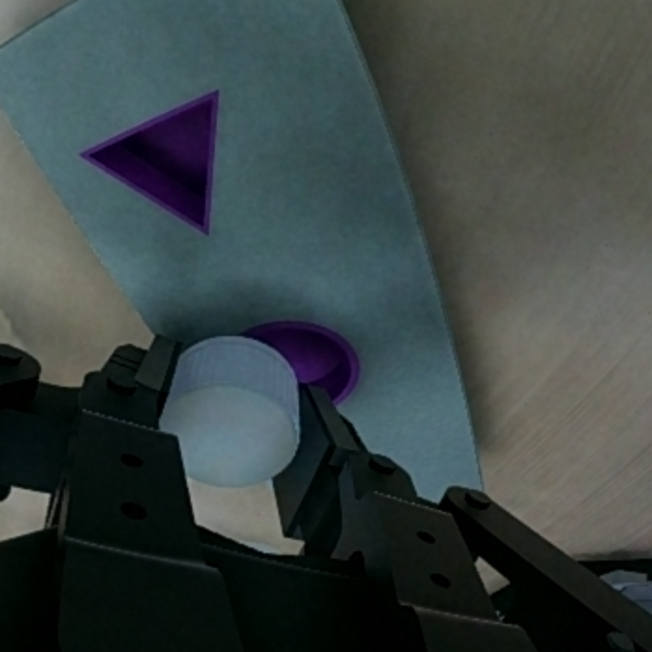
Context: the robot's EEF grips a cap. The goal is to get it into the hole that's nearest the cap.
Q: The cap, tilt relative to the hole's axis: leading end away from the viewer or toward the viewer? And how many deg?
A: 14.0° away
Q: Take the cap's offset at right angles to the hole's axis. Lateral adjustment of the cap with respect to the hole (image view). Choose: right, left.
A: Right
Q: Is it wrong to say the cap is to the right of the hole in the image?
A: Yes
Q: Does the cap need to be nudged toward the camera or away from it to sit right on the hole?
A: Away from it
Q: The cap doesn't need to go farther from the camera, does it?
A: Yes, it does.
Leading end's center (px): (232, 391)
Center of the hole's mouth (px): (287, 374)
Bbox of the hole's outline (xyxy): [224, 327, 351, 414]
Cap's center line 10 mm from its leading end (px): (229, 417)
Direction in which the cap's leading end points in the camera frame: [0.08, -0.32, 0.94]
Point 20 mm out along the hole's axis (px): (287, 437)
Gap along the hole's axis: 10.5 mm
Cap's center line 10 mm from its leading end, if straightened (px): (228, 425)
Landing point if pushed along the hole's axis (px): (235, 360)
